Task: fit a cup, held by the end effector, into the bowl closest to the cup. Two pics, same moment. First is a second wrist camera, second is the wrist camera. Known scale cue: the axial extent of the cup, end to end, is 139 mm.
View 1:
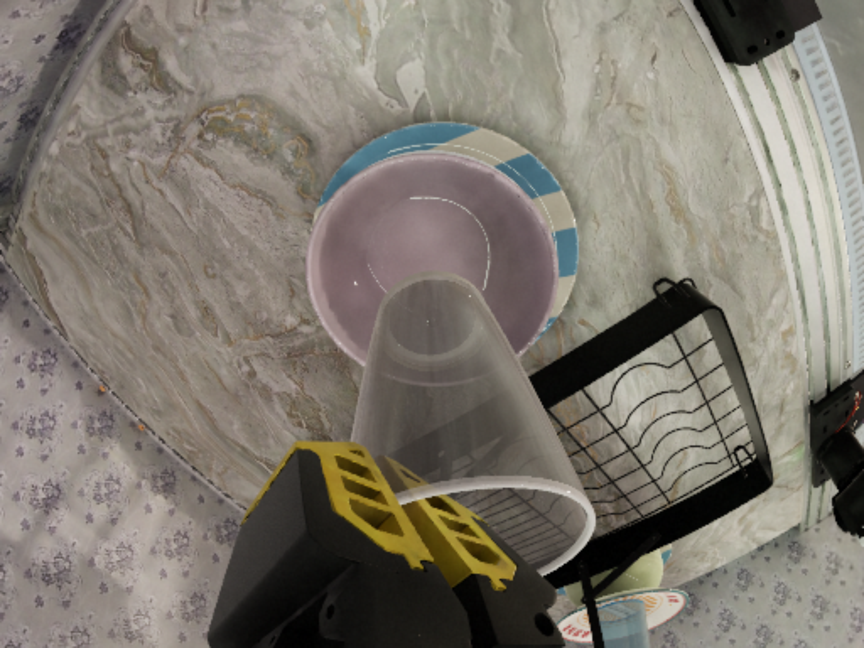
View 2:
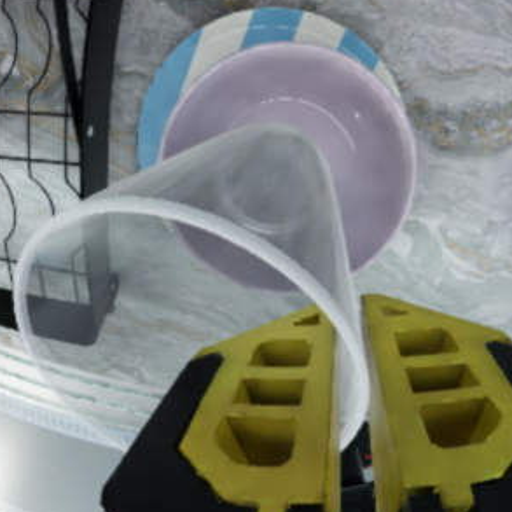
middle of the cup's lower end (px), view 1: x=432, y=318
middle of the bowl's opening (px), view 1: x=429, y=285
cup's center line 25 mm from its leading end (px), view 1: x=436, y=345
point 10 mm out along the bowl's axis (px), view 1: x=428, y=292
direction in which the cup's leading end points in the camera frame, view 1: [-0.08, -0.55, 0.83]
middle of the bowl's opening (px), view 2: x=288, y=178
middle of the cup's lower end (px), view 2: x=271, y=179
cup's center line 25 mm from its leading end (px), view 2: x=262, y=197
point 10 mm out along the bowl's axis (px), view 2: x=289, y=183
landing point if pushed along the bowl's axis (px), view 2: x=272, y=169
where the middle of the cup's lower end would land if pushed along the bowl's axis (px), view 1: x=434, y=300
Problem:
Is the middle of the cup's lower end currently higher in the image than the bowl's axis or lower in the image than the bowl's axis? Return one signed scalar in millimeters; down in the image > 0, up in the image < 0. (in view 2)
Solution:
-6.0
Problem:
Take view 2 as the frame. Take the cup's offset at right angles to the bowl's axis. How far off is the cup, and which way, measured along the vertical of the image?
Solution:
6.0 mm toward the top
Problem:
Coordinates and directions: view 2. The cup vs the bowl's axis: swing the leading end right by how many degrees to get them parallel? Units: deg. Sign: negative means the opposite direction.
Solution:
-9.1
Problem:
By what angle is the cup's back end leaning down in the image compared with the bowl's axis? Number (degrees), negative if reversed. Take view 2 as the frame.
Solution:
2.6
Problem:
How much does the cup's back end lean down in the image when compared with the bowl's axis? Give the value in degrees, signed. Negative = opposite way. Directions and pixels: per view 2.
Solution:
2.6
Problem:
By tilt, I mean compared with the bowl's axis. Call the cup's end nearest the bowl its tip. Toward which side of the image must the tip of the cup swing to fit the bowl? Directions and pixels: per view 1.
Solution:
Right
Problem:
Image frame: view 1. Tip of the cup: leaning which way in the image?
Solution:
Left
